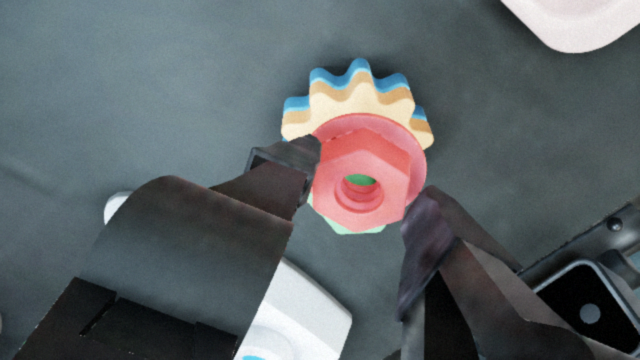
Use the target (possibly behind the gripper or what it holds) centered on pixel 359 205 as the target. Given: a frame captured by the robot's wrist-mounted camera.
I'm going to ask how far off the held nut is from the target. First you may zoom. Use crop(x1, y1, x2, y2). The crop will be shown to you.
crop(200, 20, 470, 290)
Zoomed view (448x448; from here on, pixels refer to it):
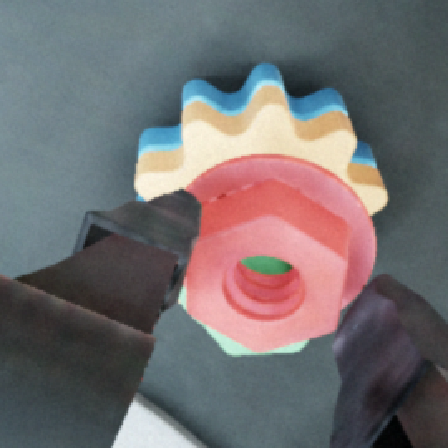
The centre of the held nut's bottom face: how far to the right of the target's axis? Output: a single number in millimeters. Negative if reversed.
+2.5
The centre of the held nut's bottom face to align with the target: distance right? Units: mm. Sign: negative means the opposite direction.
-2.5
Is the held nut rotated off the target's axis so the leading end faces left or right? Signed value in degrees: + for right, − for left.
+9
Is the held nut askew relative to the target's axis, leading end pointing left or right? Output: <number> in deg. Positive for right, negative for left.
+9
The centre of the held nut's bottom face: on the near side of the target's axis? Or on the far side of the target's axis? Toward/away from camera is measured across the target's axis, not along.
Near side
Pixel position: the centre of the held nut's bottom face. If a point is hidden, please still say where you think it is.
x=270, y=242
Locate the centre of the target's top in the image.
x=264, y=308
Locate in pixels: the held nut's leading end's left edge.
x=170, y=247
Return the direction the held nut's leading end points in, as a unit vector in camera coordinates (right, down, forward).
[0.15, -0.59, 0.79]
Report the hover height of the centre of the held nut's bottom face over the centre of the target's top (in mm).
5.7 mm
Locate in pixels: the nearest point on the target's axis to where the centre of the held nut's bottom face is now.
x=266, y=328
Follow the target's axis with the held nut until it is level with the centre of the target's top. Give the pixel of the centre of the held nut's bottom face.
x=267, y=224
